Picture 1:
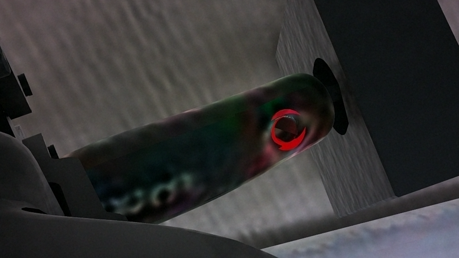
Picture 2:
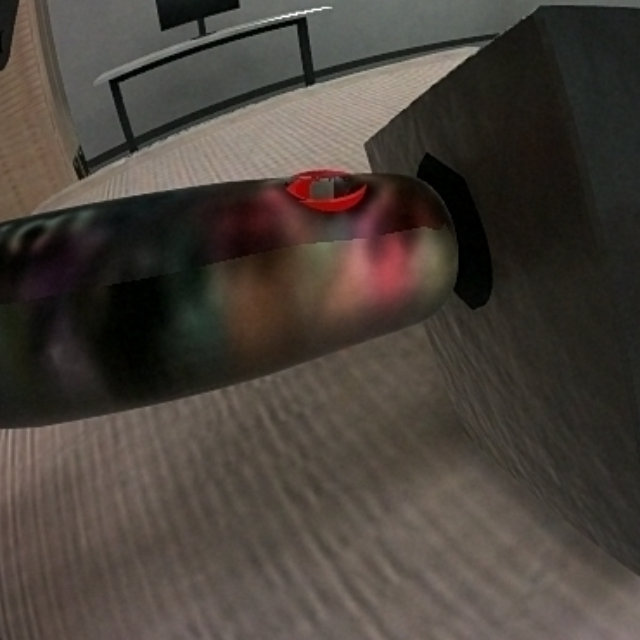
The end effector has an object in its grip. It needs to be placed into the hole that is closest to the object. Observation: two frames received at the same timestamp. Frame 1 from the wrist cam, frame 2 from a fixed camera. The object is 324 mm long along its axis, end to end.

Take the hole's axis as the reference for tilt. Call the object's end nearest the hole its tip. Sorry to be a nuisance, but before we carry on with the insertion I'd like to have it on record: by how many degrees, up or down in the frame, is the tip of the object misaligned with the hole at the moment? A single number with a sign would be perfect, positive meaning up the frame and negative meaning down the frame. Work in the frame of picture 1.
+6°
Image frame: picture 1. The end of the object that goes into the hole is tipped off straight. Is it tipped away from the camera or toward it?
away
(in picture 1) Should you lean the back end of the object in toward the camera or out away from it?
away
